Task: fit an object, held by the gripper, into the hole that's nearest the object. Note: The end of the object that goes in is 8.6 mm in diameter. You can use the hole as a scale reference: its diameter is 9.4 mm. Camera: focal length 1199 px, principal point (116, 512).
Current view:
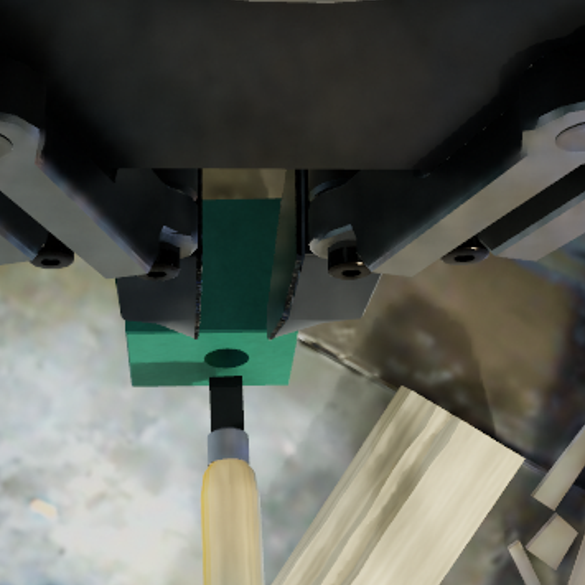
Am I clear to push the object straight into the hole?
Not yet. Shift the object 4.7 mm toward the viewer. Then push it straight in.
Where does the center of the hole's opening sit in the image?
(226, 358)
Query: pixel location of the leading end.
(225, 375)
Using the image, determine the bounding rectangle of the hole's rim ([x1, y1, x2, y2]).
[204, 348, 249, 368]
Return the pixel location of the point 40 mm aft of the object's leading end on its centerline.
(232, 556)
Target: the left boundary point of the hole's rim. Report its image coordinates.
(204, 359)
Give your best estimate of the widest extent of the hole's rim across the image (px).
45 px
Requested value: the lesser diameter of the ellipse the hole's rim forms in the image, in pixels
20 px
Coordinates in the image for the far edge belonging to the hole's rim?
(226, 368)
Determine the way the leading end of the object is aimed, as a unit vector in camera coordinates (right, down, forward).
[-0.01, -0.95, 0.31]
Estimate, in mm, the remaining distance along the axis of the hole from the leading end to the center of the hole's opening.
1.7 mm
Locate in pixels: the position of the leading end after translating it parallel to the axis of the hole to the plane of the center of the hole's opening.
(225, 368)
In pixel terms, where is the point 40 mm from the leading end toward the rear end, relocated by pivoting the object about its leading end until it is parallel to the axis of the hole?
(228, 556)
